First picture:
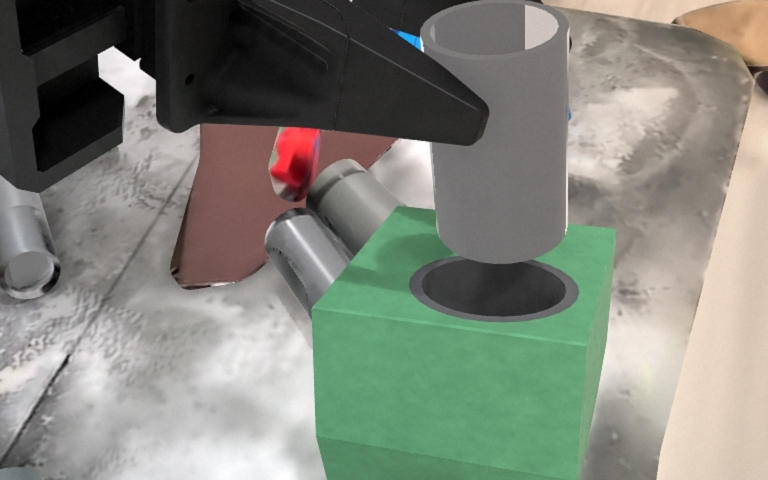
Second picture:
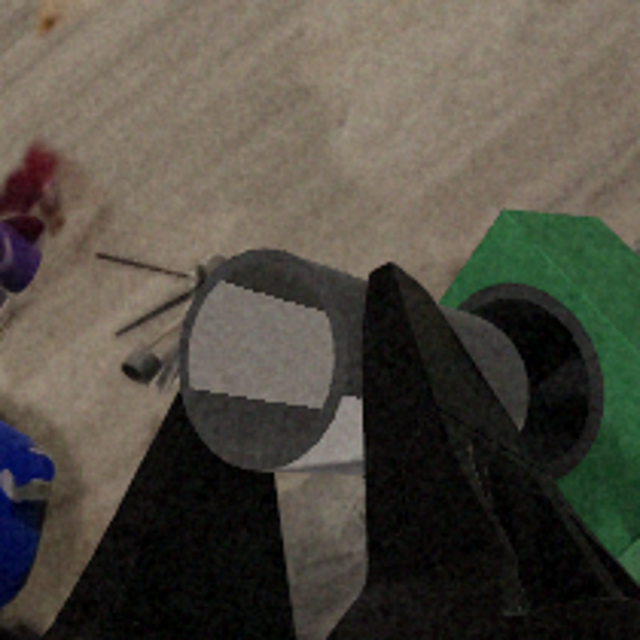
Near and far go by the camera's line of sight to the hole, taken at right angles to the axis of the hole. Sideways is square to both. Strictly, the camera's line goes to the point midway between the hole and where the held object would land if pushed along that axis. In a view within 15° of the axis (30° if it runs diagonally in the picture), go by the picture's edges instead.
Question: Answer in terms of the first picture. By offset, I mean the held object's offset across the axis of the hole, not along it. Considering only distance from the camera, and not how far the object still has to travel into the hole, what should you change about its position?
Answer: Move it closer to the camera

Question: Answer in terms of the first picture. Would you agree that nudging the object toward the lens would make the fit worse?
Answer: No

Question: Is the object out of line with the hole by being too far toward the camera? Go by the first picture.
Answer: No

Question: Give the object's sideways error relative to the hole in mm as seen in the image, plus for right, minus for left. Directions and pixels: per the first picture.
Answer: +1.5 mm

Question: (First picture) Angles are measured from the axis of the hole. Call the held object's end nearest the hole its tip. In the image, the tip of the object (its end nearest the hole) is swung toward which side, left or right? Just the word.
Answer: right

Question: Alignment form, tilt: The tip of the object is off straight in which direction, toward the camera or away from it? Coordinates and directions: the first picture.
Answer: The tip is off straight by 15.0° away from the camera.

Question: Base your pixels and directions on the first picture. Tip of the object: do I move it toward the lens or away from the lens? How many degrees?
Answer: Toward the lens, 15.0°

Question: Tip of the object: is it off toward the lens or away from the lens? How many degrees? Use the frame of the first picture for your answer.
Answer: Away from the lens, 15.0°
